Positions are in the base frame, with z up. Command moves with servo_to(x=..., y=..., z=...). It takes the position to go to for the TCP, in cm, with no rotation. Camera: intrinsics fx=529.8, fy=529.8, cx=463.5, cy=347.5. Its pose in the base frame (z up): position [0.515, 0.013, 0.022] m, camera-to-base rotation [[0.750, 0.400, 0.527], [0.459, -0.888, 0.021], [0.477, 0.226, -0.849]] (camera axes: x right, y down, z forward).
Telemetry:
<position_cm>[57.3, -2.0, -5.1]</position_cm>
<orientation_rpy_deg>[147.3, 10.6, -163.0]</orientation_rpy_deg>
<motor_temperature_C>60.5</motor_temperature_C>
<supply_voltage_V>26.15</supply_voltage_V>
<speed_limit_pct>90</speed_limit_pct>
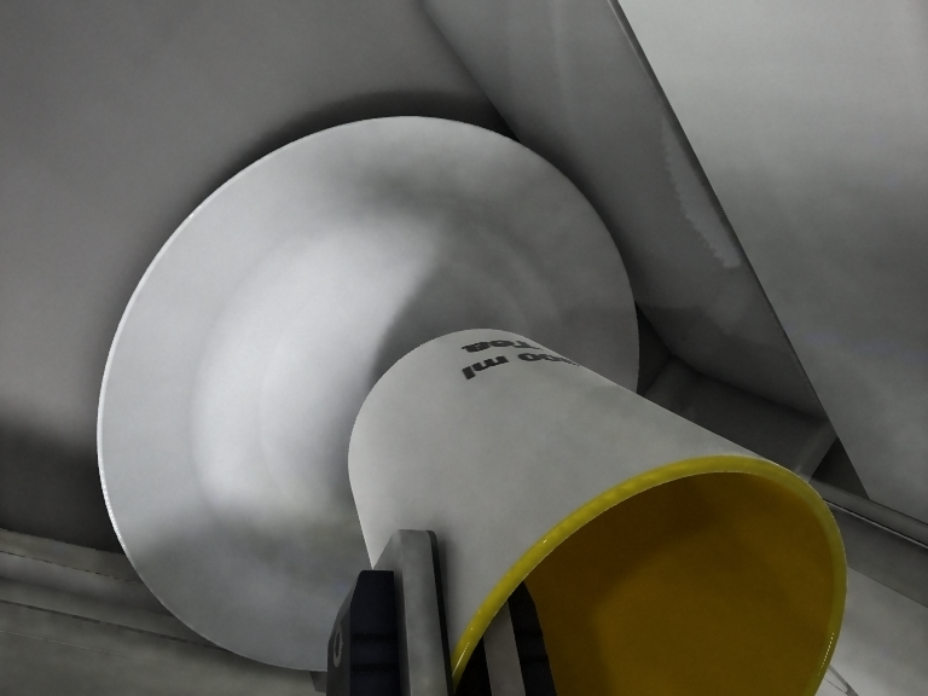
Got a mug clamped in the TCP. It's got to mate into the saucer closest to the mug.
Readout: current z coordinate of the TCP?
-5.1 cm
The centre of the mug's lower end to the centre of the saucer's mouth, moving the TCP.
servo_to(x=56.4, y=-1.7, z=-6.3)
